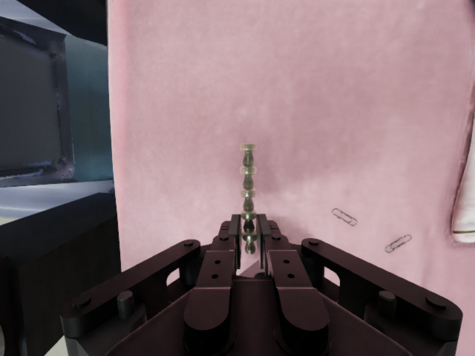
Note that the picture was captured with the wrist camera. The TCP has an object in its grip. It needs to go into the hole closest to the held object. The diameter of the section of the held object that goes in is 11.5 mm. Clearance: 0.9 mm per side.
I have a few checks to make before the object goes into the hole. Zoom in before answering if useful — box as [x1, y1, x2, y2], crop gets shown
[180, 190, 300, 310]
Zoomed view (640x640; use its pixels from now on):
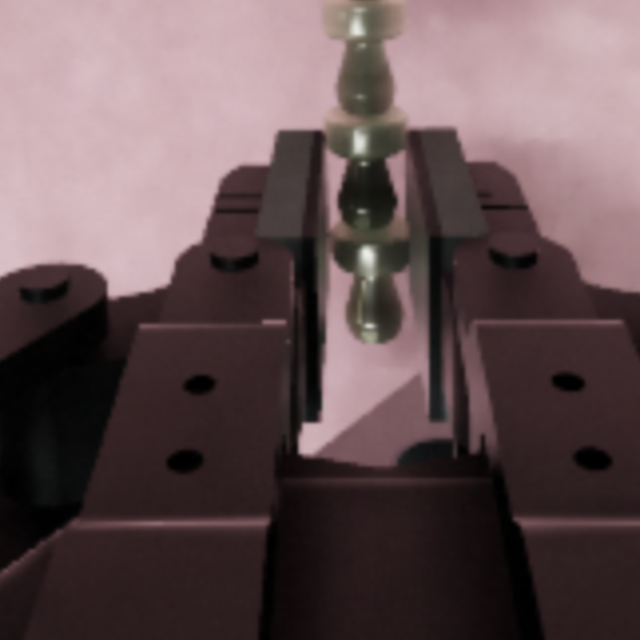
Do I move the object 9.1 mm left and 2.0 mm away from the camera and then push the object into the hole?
No. That move goes the wrong way. Move the object 9.1 mm right and 2.0 mm away from the camera. Then push it straight in.
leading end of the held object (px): (374, 334)
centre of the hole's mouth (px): (443, 467)
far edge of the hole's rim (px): (441, 439)
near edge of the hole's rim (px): (445, 497)
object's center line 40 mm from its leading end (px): (369, 59)
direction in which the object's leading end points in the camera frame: [0.03, 0.99, 0.16]
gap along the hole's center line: 21.7 mm
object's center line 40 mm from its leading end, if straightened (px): (365, 59)
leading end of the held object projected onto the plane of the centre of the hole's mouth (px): (379, 475)
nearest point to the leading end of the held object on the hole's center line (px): (439, 327)
